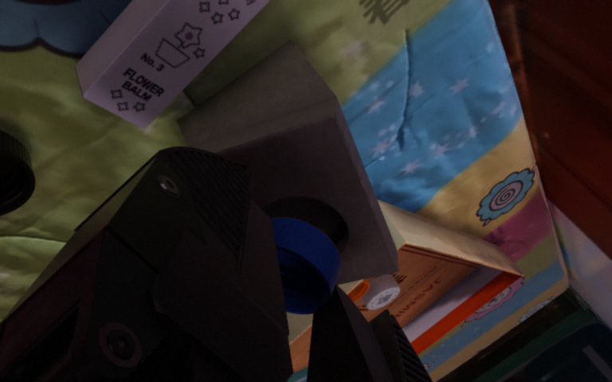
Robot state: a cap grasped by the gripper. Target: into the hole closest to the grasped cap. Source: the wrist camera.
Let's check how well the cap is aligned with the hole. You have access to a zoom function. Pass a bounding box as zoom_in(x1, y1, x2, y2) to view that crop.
zoom_in(230, 140, 410, 320)
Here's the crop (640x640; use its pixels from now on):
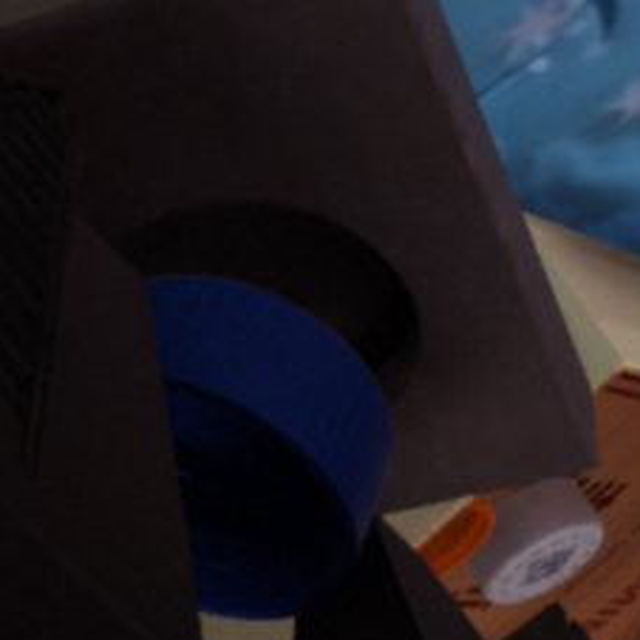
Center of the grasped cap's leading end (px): x=240, y=390
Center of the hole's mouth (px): x=251, y=336
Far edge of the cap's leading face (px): x=230, y=490
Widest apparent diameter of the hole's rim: 337 px
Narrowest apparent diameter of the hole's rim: 253 px
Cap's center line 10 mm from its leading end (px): x=201, y=469
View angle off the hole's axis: 41 degrees
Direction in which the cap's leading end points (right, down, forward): [0.34, -0.61, 0.71]
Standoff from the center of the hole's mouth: 10.3 mm
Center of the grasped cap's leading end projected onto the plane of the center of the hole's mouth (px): x=250, y=320
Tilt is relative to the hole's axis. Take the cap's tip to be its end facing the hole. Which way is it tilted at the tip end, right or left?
right
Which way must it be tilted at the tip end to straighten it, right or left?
left
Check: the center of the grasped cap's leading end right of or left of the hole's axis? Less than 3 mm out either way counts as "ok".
ok
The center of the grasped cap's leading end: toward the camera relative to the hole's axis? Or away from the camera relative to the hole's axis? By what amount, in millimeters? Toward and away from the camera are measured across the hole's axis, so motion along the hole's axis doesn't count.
Toward, 2.1 mm
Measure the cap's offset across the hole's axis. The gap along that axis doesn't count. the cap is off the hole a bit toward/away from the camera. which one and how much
toward, 2.1 mm
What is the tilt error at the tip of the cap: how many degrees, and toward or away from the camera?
7° toward the camera
